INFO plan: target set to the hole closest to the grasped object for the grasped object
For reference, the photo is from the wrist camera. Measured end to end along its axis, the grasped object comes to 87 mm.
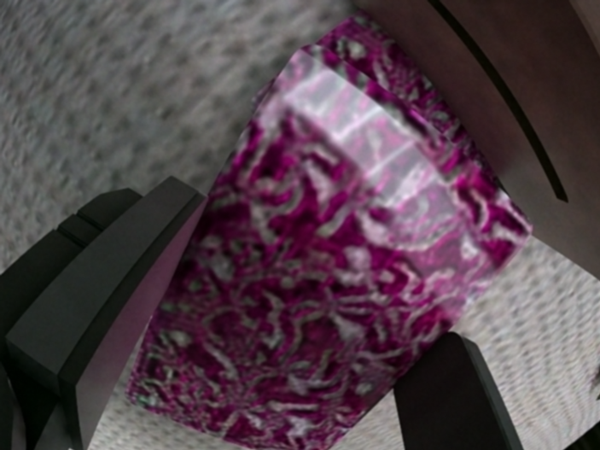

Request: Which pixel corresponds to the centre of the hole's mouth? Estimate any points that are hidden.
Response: (495, 76)
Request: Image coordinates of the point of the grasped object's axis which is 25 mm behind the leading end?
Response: (365, 257)
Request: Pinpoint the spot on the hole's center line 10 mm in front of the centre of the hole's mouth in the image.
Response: (457, 110)
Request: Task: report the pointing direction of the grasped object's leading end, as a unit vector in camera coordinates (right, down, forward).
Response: [0.55, -0.80, -0.24]
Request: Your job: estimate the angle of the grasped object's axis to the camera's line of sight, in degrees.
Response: 76
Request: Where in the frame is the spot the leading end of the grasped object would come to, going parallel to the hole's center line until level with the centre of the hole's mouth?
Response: (498, 93)
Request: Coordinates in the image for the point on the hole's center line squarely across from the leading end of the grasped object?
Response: (442, 124)
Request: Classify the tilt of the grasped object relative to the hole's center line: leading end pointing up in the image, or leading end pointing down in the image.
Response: up
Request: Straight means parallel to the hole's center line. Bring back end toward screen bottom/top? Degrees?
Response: Toward screen top, 12°
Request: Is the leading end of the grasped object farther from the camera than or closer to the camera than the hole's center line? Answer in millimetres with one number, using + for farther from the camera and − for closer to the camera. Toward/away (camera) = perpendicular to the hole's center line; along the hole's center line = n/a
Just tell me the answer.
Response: 4
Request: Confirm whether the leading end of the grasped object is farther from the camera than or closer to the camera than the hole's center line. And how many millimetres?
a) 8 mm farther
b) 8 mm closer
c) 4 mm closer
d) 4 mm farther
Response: d
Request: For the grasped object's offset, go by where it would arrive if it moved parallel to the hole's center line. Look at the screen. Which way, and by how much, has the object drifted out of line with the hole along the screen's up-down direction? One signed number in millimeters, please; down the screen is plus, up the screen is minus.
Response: +3 mm
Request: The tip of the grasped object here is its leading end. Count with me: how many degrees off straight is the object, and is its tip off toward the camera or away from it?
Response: 2 degrees, toward the camera.
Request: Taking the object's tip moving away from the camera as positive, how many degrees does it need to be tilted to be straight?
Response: 2°
